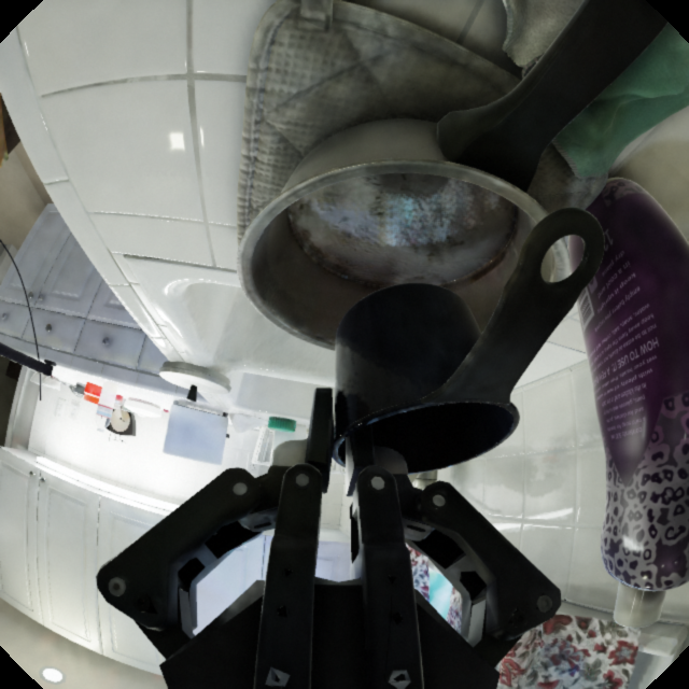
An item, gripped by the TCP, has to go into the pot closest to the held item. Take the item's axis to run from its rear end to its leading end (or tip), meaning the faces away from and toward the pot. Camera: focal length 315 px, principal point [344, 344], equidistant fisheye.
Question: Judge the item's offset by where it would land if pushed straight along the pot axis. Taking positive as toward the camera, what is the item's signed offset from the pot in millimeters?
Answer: -10 mm
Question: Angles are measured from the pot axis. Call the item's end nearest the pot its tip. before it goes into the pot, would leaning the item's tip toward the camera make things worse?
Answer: no
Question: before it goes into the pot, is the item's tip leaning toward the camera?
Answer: no
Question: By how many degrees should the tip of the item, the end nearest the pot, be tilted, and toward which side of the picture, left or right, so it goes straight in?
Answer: 11° to the right
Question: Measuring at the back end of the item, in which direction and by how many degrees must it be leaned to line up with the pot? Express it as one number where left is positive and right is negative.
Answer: +11°
